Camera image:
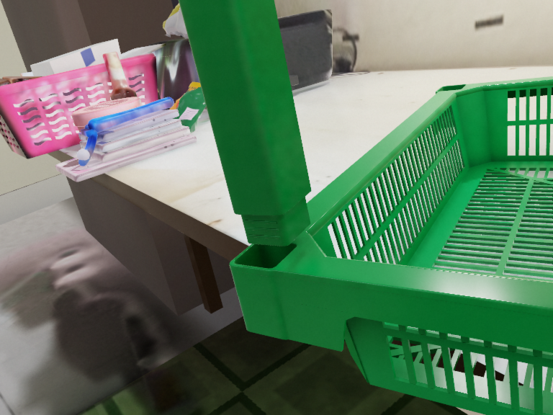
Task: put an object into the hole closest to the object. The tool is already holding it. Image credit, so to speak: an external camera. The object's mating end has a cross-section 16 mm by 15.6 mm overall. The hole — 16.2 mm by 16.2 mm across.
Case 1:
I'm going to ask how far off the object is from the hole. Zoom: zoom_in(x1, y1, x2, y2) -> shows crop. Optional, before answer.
zoom_in(150, 70, 410, 330)
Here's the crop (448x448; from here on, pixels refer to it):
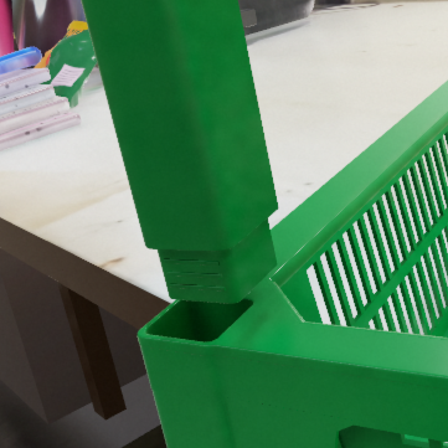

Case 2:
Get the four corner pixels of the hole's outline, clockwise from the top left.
[141, 333], [188, 294], [256, 301], [212, 343]

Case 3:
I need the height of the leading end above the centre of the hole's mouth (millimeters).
6

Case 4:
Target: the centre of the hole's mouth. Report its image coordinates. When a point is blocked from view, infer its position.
[199, 317]

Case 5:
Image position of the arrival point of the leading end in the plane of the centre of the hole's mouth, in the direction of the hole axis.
[228, 311]

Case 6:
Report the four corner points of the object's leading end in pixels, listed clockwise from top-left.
[166, 299], [209, 263], [277, 266], [237, 304]

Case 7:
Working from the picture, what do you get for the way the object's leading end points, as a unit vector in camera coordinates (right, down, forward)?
[0.21, 0.91, 0.35]

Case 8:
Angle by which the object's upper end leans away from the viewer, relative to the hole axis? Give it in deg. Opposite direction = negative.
0

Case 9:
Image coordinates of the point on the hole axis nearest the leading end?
[193, 288]

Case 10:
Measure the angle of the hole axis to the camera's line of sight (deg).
64

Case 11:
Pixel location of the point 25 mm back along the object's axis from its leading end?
[193, 156]
